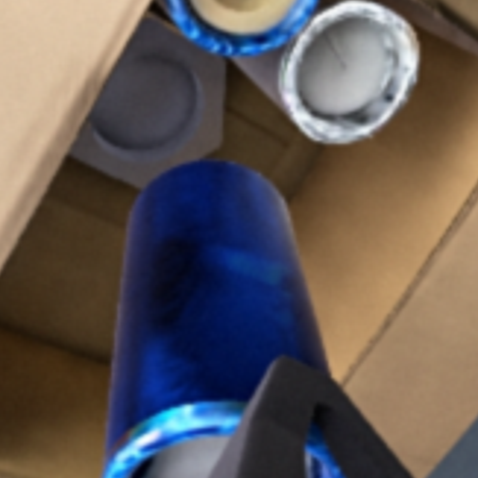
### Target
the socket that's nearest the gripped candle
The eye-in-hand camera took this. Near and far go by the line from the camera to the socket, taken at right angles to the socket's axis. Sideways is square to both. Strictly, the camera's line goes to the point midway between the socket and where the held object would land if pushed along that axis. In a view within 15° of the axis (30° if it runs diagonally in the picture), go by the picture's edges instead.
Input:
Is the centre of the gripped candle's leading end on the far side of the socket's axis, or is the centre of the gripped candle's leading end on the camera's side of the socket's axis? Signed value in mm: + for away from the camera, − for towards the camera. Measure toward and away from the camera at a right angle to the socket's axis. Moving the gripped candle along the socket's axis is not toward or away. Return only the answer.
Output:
+2
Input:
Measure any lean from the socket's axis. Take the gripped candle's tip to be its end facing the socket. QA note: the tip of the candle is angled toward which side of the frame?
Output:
Right
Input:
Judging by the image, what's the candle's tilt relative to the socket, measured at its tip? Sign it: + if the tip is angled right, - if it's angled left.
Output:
13°
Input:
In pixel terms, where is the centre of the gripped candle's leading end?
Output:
x=209, y=228
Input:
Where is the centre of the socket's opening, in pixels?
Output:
x=146, y=108
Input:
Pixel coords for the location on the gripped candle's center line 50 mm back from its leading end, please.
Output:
x=216, y=327
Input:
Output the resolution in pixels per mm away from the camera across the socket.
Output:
2.1
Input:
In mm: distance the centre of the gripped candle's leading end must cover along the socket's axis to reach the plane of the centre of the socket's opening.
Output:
Can't tell exactly at this size: about 90 to 124 mm. A closer look would help.
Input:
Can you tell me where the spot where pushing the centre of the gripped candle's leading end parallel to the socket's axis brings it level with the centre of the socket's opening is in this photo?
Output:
x=146, y=112
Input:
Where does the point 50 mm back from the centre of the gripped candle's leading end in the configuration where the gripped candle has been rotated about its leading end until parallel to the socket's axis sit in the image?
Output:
x=259, y=318
